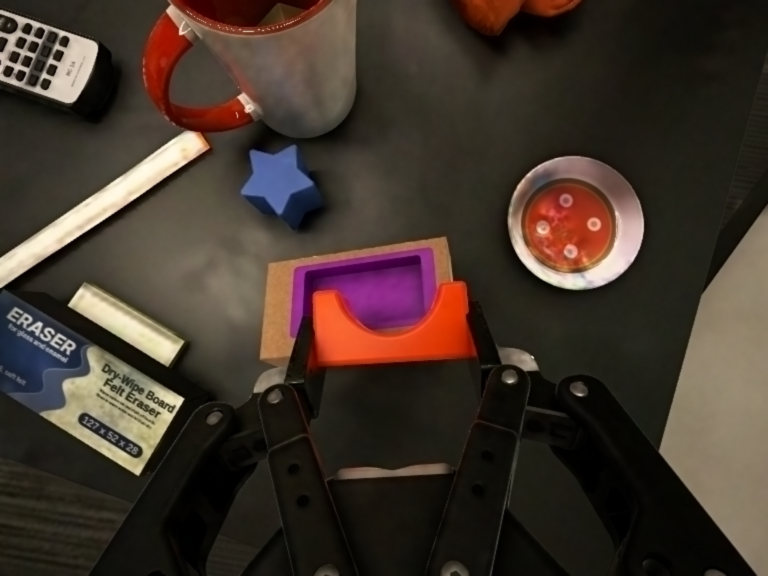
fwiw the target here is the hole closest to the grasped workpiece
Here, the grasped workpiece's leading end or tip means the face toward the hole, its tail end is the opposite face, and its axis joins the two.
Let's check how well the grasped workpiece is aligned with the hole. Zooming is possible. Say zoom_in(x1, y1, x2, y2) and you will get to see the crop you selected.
zoom_in(220, 160, 610, 550)
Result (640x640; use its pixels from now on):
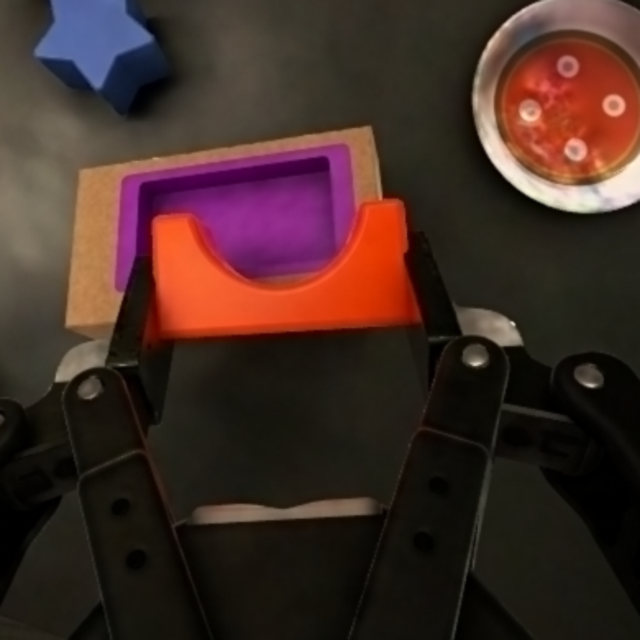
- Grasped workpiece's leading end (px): (284, 274)
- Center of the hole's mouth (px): (231, 217)
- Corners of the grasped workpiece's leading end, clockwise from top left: (175, 230), (388, 215), (398, 321), (179, 334)
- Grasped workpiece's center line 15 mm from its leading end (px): (282, 271)
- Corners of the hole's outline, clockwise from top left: (139, 182), (329, 155), (336, 258), (134, 280)
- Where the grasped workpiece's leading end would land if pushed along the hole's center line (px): (295, 288)
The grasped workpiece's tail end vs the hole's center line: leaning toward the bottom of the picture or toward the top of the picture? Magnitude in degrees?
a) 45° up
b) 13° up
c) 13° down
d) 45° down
c
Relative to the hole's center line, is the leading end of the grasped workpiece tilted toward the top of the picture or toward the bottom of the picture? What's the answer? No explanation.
Up
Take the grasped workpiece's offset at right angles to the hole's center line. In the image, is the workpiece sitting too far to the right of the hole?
Yes
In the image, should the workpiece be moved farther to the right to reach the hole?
No
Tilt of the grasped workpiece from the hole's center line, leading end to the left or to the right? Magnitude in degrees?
10° left
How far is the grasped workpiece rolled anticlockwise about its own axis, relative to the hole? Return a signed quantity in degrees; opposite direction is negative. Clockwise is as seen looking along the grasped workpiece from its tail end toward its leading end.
-1
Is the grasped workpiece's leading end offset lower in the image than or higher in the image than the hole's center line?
Lower
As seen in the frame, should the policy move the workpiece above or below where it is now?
Above
